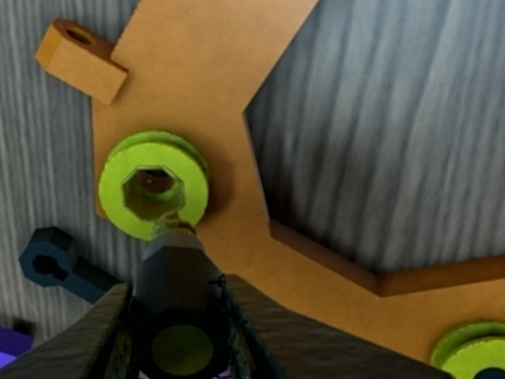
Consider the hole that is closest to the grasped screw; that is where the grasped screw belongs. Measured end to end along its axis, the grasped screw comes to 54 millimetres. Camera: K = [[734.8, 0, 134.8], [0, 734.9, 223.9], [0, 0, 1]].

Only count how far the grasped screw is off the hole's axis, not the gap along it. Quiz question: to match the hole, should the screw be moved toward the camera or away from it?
Away from it
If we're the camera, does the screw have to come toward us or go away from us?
away from us
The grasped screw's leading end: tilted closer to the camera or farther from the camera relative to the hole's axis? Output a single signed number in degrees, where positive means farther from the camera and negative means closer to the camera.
+4
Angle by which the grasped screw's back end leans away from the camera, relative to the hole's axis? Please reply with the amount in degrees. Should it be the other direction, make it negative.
-4
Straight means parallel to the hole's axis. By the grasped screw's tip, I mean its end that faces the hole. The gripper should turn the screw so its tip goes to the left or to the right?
So the tip goes to the right.
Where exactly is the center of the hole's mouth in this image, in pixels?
[153, 194]
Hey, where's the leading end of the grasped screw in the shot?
[173, 229]
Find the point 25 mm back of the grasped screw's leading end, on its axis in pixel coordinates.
[176, 277]
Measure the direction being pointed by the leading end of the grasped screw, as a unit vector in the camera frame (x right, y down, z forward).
[0.01, -0.46, 0.89]
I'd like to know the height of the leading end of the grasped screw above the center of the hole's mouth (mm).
28
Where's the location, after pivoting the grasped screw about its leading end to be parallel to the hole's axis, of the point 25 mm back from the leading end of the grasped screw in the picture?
[165, 281]
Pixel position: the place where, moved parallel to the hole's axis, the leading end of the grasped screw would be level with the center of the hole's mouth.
[181, 182]
